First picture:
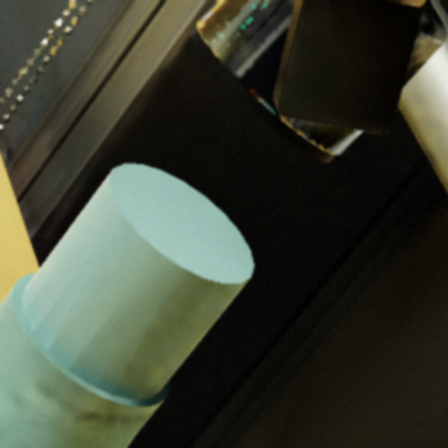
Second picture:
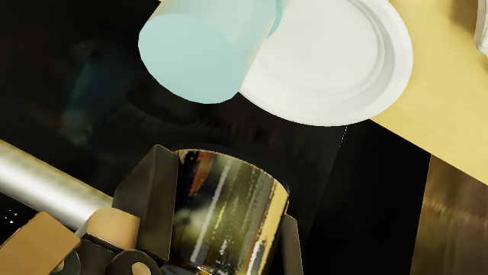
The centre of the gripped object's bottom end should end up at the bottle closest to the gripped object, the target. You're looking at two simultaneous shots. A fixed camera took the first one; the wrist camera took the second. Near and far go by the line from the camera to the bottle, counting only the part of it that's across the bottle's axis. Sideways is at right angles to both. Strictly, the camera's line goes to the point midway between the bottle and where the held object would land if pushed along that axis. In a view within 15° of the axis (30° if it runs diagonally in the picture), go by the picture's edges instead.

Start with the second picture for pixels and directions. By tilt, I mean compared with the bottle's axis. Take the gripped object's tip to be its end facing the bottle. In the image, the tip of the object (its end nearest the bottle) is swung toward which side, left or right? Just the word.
left
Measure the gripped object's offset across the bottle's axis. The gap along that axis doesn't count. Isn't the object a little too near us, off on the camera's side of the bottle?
No
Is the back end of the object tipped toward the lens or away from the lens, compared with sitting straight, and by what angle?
Away from the lens, 9°
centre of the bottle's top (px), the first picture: x=183, y=221
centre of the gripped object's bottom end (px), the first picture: x=259, y=98
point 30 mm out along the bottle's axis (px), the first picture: x=278, y=99
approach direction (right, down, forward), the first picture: [-0.57, 0.70, 0.43]
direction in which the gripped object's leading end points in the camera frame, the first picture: [-0.66, 0.70, 0.27]
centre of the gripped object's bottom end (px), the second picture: x=228, y=175
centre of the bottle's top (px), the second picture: x=189, y=62
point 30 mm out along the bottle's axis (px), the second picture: x=143, y=139
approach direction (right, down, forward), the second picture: [0.33, -0.72, 0.61]
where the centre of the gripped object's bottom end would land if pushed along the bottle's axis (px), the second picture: x=248, y=130
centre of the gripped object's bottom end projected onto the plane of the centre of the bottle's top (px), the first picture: x=207, y=166
